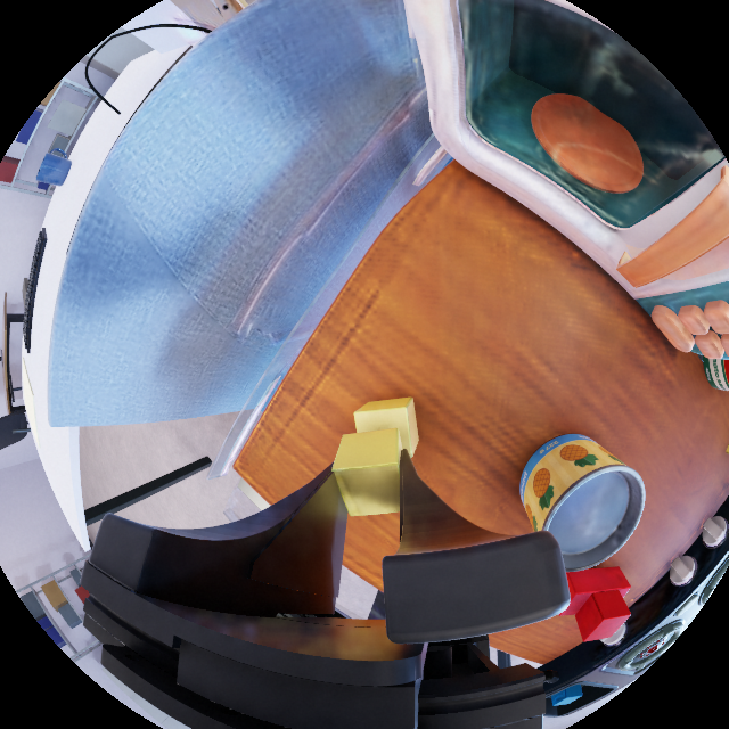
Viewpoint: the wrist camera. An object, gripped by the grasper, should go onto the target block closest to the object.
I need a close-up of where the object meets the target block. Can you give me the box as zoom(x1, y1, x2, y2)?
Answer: zoom(300, 380, 450, 530)
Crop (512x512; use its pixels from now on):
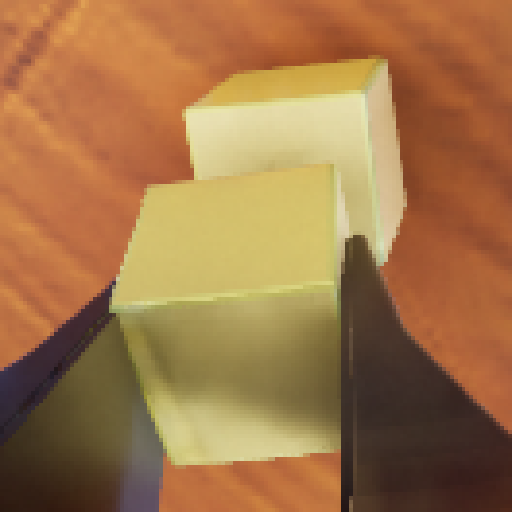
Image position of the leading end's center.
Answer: (260, 254)
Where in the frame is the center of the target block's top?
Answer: (284, 189)
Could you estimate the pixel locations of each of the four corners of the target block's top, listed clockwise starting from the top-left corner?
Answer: (180, 108), (364, 89), (388, 267), (209, 277)
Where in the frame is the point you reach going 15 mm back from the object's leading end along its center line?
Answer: (253, 316)
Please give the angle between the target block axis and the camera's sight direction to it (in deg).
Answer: 22
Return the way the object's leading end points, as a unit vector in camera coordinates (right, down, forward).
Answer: [0.10, -0.32, 0.94]
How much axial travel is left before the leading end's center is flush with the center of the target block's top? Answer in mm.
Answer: 6.8 mm
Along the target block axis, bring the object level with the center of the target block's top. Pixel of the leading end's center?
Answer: (270, 239)
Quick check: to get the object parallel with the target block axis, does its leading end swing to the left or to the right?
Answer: Right
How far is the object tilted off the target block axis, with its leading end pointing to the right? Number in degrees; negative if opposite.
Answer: -10
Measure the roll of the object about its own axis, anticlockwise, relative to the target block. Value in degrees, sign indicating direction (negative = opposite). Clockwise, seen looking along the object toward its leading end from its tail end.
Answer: 1
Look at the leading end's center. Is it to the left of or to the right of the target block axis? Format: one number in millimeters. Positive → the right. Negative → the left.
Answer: -2.1
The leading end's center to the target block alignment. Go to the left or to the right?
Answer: Right
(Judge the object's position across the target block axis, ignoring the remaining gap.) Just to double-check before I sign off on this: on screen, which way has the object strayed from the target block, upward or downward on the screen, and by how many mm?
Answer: Downward, 8.7 mm
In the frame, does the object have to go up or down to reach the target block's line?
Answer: It has to go up in the frame.
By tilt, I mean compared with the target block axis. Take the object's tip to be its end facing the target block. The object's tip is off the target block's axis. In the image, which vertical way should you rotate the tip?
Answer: Down
